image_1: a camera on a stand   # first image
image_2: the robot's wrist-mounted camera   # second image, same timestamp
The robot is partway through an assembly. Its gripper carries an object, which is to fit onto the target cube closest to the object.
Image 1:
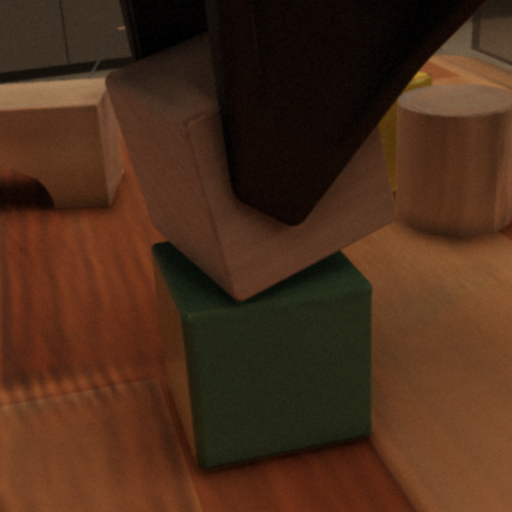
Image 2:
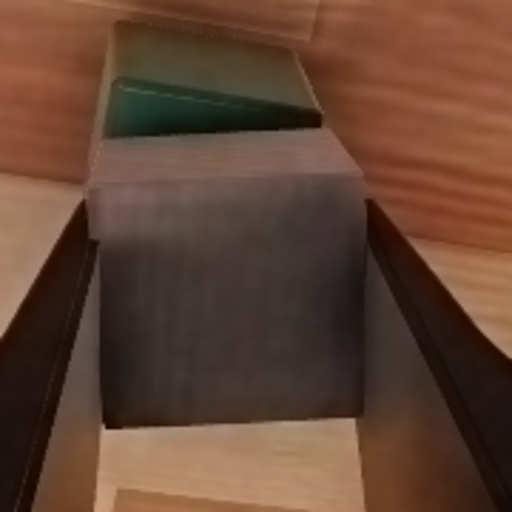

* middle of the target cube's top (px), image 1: [254, 260]
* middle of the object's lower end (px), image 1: [269, 226]
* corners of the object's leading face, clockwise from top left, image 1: [154, 232], [295, 163], [399, 220], [237, 306]
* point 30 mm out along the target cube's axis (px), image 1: [243, 77]
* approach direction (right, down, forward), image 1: [0.08, 0.91, 0.40]
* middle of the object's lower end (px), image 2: [220, 240]
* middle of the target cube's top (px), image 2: [199, 198]
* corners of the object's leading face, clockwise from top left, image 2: [101, 137], [330, 126], [333, 339], [115, 349]
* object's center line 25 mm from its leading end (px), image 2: [229, 300]
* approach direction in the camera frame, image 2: [0.00, -0.50, 0.86]
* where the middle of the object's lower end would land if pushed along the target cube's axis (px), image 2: [218, 227]
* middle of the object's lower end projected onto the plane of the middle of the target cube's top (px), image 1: [270, 248]

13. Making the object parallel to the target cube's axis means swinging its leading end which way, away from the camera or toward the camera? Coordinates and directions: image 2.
toward

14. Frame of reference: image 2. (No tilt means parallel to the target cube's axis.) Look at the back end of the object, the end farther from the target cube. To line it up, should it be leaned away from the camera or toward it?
Away

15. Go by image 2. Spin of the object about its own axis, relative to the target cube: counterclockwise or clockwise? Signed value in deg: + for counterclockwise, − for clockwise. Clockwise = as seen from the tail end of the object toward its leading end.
13

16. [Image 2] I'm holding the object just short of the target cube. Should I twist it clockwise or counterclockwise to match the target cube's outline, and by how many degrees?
Clockwise, 13 degrees.

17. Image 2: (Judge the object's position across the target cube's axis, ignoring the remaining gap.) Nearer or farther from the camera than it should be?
farther

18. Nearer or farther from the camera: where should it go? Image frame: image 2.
nearer

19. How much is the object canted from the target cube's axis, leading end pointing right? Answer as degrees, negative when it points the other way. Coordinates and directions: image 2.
0

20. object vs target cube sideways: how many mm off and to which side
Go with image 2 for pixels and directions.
1.9 mm, right

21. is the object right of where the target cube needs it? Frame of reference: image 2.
yes
